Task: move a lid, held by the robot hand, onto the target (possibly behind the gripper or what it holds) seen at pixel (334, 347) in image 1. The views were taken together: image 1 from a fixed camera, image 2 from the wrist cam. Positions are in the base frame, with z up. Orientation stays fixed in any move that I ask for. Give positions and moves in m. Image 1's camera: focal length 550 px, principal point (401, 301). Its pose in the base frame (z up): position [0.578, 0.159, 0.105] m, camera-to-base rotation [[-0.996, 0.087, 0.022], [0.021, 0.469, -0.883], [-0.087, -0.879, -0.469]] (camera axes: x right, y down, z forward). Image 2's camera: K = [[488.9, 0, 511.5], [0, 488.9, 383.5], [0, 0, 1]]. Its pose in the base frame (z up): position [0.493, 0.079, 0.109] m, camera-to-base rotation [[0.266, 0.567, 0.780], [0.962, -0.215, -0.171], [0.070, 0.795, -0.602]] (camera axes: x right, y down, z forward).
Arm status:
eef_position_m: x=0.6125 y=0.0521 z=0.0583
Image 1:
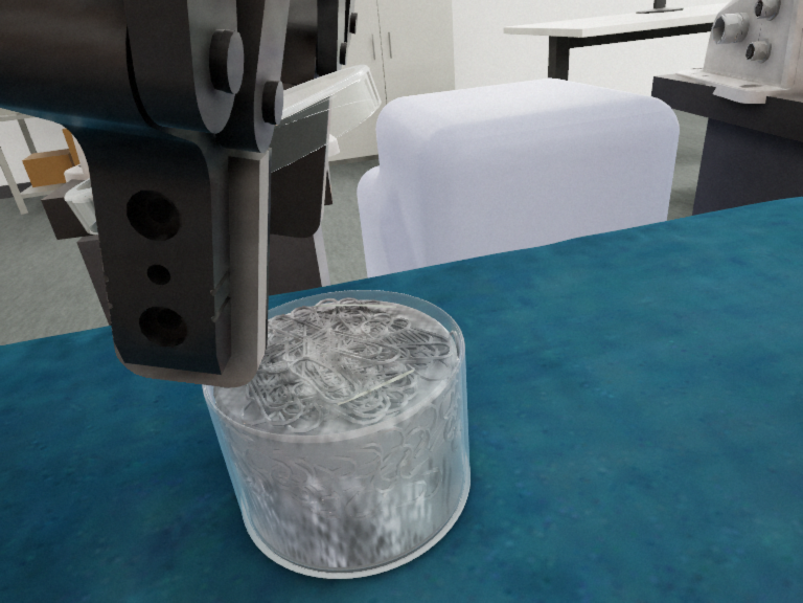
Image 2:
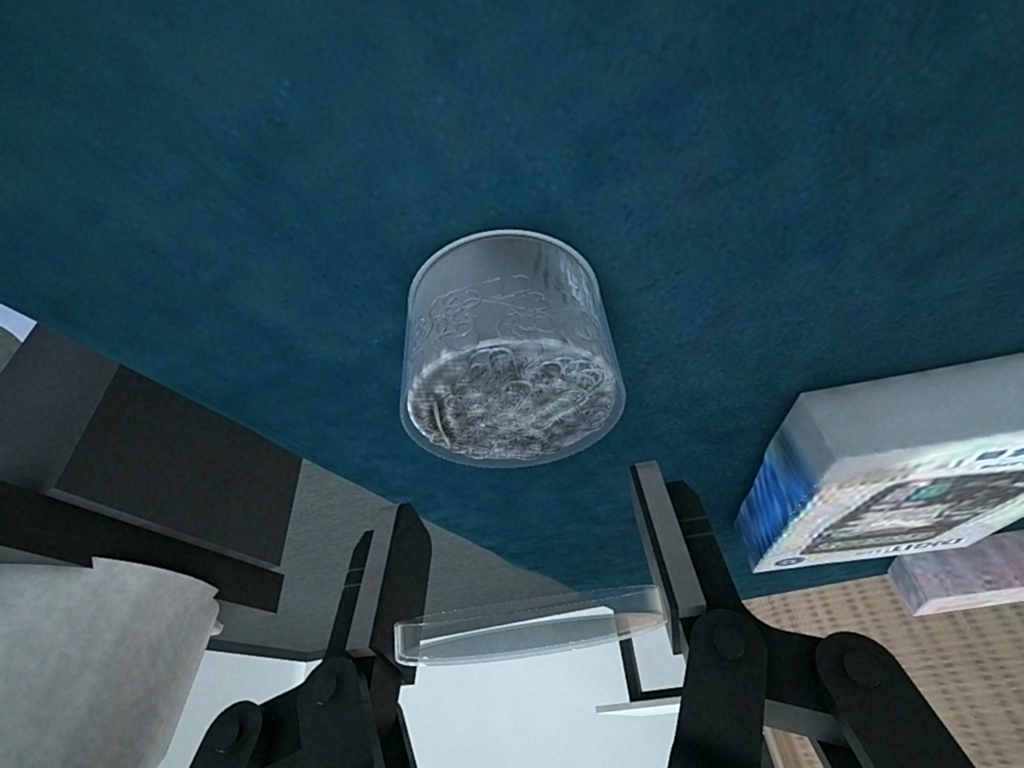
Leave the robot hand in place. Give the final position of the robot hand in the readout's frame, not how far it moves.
x=0.6125 y=0.0521 z=0.0583
